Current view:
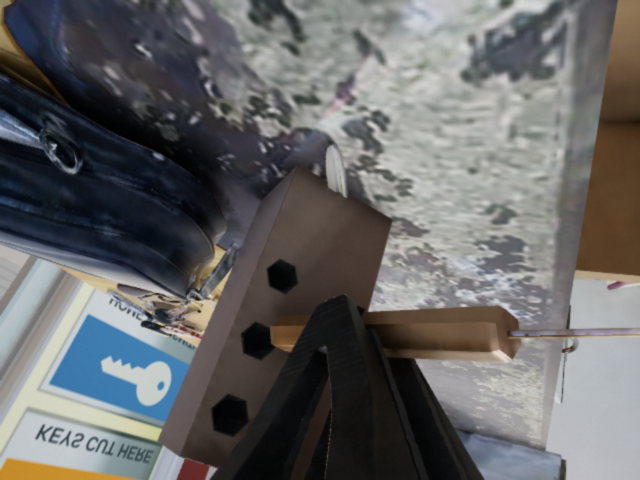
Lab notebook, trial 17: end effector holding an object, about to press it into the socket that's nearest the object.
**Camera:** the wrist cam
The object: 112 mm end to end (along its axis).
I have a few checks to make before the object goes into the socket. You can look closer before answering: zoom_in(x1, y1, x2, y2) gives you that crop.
zoom_in(230, 290, 330, 390)
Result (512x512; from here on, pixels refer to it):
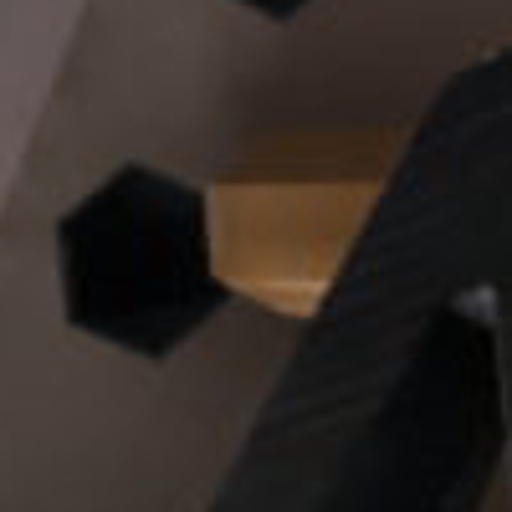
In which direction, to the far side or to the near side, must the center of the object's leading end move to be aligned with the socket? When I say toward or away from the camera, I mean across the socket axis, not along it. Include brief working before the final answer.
Leading end at (263, 223), socket at (144, 260)
Gap along the axis ≈ 9.2 mm
Pushed straight in, it lands at (210, 236)
Its miss has a component of 69.5 px to the far side
Scale that way ≈ 14.3 px/mm
Offset = 69.5 / 14.3 = 4.9 mm
So: near side
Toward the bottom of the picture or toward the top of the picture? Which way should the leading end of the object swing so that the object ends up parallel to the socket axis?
down
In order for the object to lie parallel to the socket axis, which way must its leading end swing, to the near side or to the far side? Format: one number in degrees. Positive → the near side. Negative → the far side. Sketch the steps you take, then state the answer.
Leading end at (263, 223)
10 mm back along its center line: (355, 223)
If it were straight, that would be at (327, 207)
The difference has a component of 25.5 px to the far side
At about 15.21 px/mm, that's 25.5 / 15.21 = 1.7 mm
Its rear end leans asin(1.7 / 10) = 10° that way, so its leading end points to the near side
So: -10
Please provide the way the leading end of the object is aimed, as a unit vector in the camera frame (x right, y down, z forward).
[-0.62, 0.16, 0.77]
